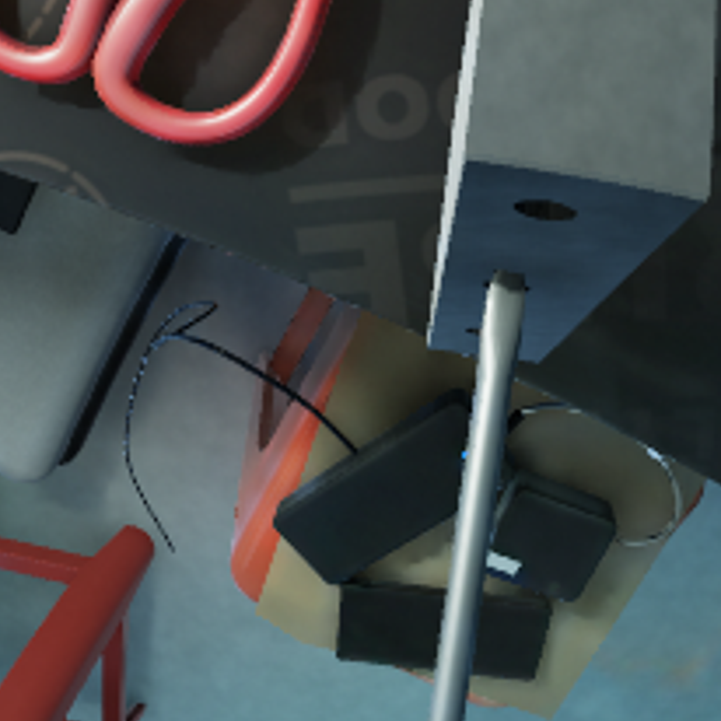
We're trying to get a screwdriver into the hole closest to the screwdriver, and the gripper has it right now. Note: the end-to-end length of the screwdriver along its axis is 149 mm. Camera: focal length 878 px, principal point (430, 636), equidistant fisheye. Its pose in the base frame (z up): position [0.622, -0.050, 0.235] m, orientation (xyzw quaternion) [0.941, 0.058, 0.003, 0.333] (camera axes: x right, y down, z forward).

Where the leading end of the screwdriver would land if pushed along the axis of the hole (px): (510, 266)
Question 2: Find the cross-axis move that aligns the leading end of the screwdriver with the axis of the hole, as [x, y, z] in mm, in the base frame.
[0.6, -4.8, -8.2]
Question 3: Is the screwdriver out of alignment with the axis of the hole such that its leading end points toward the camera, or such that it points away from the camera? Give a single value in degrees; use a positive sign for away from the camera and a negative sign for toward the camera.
-0.1
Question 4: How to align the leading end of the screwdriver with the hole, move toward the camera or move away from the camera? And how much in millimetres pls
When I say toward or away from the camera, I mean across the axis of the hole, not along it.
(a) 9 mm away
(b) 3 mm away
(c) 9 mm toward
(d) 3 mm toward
a
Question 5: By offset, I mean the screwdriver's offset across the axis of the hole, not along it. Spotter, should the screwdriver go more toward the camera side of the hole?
No
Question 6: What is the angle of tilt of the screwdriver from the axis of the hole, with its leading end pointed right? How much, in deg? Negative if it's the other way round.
1.4
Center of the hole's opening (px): (506, 286)
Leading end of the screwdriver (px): (509, 272)
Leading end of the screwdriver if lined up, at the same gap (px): (505, 292)
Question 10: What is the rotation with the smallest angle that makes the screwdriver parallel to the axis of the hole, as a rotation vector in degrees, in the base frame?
[0, 1, 1]
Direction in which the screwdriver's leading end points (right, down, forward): [0.14, -0.98, -0.15]
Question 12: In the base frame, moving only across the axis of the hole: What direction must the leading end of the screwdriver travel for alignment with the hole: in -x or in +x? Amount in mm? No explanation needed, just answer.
+x, 1 mm
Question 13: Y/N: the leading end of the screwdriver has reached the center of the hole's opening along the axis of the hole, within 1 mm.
Yes
